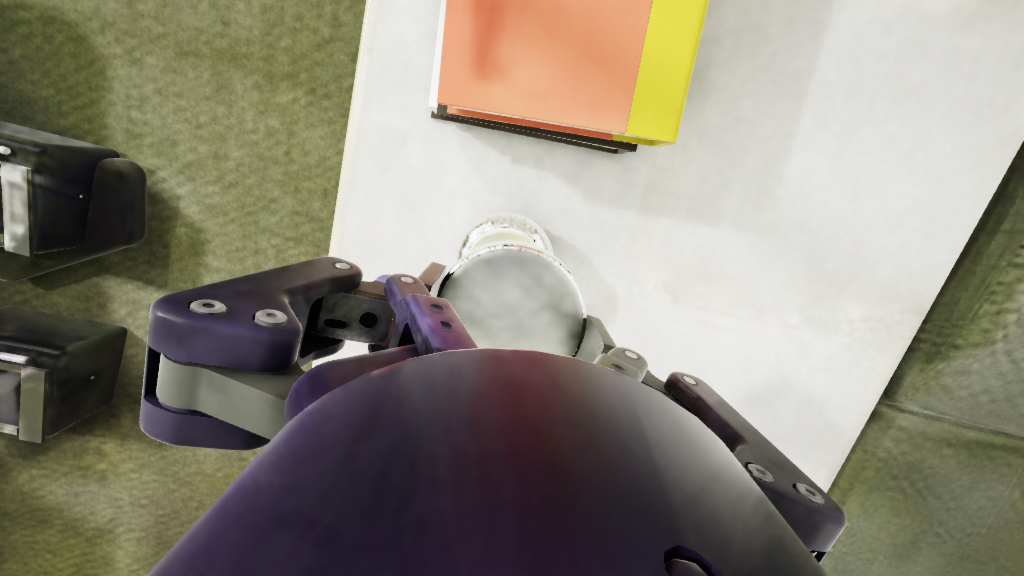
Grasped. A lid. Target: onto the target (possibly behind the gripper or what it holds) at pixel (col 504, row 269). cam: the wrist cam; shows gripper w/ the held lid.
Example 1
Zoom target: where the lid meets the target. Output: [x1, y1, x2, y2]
[330, 110, 630, 410]
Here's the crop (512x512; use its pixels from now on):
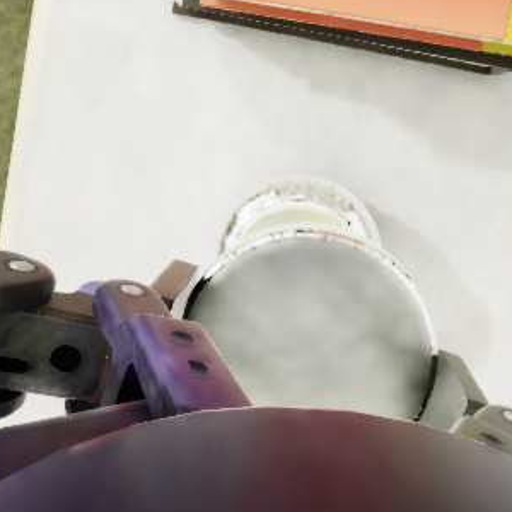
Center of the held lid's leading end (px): (306,345)
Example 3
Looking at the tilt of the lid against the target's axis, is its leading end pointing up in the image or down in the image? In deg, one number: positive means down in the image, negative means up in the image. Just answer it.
1
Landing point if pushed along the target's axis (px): (305,245)
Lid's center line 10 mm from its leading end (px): (305,358)
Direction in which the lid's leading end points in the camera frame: [0.00, -0.25, 0.97]
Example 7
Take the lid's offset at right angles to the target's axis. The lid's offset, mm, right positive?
4 mm
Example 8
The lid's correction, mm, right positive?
-4 mm
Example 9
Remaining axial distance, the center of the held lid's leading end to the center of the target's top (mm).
Unclear from nearly end-on: probably 115 to 148 mm. A side view would settle it.
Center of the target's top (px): (297,273)
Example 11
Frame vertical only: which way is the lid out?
Toward the top
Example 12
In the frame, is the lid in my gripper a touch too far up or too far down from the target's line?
up
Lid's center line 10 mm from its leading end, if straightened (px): (306,359)
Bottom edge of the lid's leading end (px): (306,459)
